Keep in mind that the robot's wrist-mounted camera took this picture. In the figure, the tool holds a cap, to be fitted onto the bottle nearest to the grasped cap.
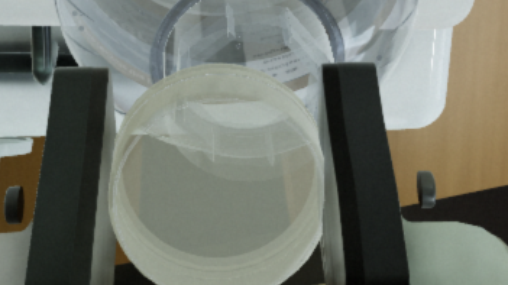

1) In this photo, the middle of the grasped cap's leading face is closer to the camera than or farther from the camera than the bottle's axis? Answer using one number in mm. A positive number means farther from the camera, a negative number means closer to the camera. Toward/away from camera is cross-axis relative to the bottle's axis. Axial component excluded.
+2.0
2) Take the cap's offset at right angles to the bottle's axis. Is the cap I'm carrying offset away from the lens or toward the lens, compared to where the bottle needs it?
It's offset away from the lens.
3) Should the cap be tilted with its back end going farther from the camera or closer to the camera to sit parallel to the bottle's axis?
farther
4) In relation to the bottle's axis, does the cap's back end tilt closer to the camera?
yes
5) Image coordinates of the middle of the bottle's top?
(252, 100)
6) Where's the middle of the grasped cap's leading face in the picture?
(218, 166)
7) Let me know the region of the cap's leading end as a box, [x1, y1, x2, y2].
[111, 63, 324, 267]
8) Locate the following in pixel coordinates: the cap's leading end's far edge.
(227, 267)
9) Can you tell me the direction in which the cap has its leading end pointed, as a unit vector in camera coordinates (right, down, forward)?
[-0.08, -0.17, 0.98]
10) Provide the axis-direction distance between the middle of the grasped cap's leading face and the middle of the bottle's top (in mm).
13.2 mm
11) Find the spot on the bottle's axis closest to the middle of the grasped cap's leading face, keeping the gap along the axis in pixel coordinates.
(257, 149)
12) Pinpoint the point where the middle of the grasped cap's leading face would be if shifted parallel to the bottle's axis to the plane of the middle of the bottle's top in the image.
(215, 116)
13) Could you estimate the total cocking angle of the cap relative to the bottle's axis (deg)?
13 degrees
